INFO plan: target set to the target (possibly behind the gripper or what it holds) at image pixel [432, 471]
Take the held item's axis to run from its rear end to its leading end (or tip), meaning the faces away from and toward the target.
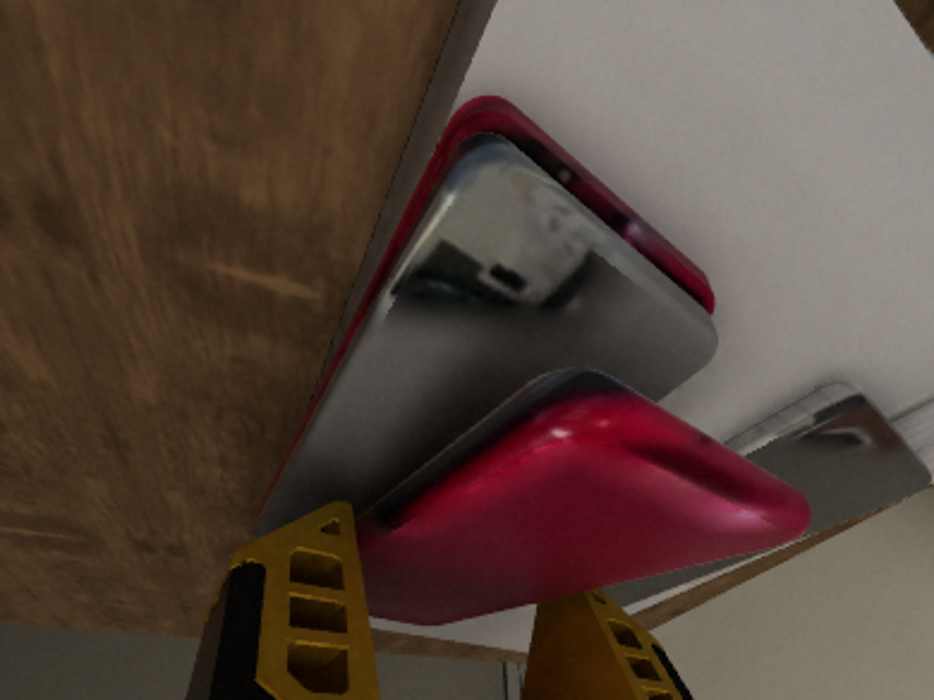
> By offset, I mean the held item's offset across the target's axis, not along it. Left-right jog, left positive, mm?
9 mm
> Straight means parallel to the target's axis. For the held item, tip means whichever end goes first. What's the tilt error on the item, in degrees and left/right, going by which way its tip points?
5° right
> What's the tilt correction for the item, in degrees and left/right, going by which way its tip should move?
5° left
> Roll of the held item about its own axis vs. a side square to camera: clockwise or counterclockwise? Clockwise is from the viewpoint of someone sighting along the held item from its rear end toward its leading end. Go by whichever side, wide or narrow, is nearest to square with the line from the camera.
clockwise
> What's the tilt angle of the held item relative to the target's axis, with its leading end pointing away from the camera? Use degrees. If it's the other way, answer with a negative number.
-10
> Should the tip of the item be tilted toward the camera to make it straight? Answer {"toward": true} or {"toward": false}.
{"toward": false}
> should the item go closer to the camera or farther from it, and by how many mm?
closer to the camera, 11 mm
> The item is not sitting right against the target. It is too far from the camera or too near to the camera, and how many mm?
Too far from the camera, by 11 mm.
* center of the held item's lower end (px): (463, 549)
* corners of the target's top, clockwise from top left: (475, 138), (734, 349), (418, 586), (250, 545)
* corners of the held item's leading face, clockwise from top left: (277, 577), (569, 341), (819, 496), (433, 609)
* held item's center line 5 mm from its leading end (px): (462, 566)
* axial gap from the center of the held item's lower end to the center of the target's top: 19 mm
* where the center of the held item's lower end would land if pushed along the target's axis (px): (462, 494)
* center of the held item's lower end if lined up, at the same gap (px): (432, 529)
